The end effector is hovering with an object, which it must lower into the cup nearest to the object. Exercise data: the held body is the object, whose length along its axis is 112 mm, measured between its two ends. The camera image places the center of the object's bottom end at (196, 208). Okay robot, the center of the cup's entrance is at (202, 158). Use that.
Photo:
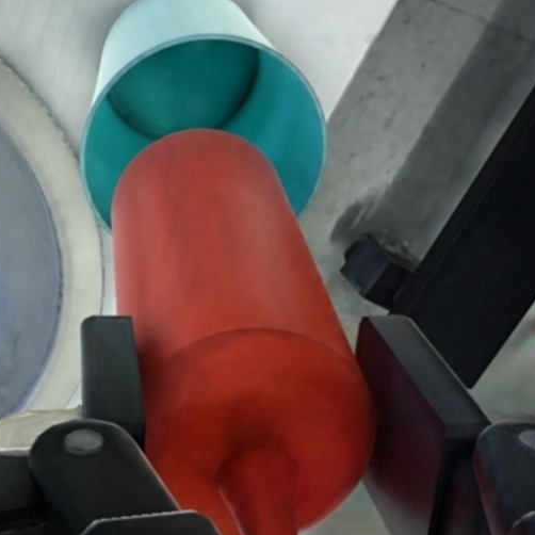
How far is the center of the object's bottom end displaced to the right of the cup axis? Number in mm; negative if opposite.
-3.4
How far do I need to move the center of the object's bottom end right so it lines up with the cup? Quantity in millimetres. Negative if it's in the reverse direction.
+3.4
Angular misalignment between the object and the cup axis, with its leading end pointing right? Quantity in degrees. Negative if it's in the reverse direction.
0
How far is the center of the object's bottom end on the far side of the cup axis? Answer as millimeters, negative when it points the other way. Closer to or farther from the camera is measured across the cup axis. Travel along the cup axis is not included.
+9.3
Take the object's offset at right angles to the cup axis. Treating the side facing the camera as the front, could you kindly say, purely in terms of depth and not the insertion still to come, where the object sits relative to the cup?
Behind it
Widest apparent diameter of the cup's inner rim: 242 px
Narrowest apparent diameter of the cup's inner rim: 220 px
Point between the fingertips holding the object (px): (236, 373)
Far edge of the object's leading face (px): (213, 281)
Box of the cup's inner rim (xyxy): [84, 39, 322, 265]
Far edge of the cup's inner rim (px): (226, 262)
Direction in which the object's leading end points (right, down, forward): [0.06, -0.52, 0.85]
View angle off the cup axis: 21°
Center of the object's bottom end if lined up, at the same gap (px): (203, 161)
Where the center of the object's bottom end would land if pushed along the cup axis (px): (195, 205)
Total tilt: 0°
